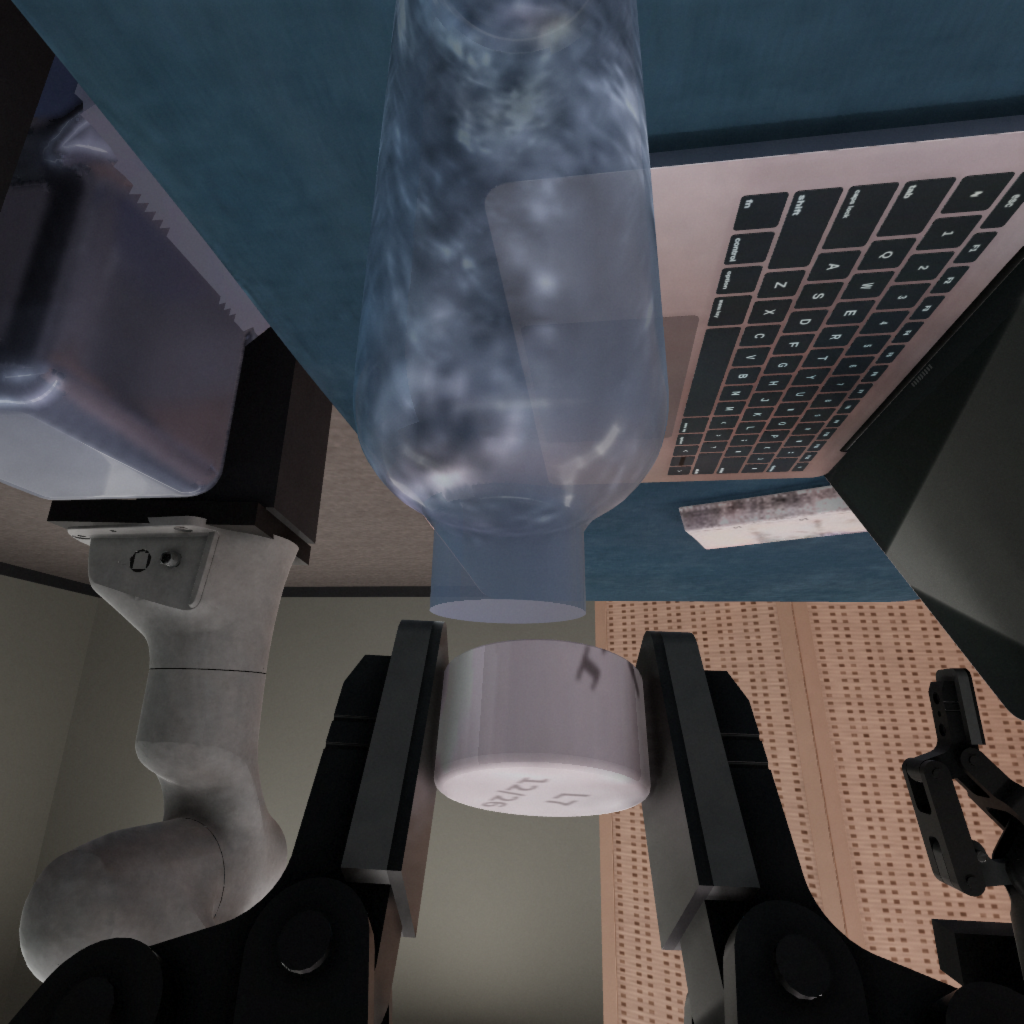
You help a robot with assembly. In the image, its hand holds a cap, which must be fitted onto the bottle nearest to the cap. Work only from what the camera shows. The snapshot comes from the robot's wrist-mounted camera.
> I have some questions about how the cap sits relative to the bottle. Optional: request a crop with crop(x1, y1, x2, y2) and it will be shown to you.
crop(350, 480, 760, 890)
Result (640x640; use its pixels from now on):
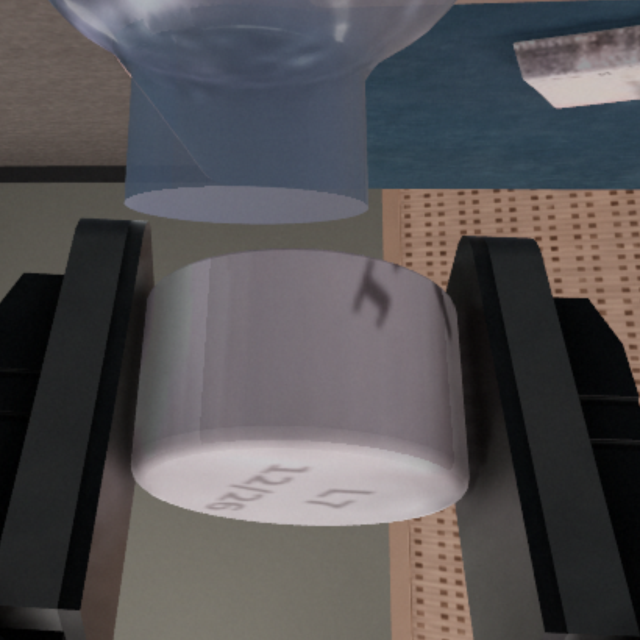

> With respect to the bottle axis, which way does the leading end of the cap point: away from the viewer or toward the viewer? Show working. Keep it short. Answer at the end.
If it were straight, the cap would be seen about 87° from end-on
It's seen about 68° from end-on
Its rear end leans 87 - 68 = 19° toward the viewer, so its leading end points away from the viewer
Answer: Away

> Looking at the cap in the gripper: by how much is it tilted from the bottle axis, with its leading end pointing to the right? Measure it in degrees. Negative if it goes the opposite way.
1

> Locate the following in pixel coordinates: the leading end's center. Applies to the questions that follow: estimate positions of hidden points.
(300, 314)

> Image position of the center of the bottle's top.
(246, 207)

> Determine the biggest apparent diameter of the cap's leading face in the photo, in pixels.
309 px

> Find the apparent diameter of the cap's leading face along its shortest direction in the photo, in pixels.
121 px

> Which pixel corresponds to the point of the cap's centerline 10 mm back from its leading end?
(298, 412)

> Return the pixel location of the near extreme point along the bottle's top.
(242, 185)

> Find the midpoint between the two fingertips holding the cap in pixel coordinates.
(301, 332)

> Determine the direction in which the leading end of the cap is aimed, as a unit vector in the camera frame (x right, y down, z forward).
[0.05, -0.79, 0.61]

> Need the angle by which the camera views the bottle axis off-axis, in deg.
81°

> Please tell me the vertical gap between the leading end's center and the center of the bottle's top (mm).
10.9 mm

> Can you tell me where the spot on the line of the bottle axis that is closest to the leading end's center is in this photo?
(243, 313)

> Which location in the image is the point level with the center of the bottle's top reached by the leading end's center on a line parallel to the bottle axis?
(300, 210)

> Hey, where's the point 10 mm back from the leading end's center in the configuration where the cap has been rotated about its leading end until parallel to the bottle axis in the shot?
(299, 416)

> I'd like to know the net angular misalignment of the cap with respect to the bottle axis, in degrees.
19°
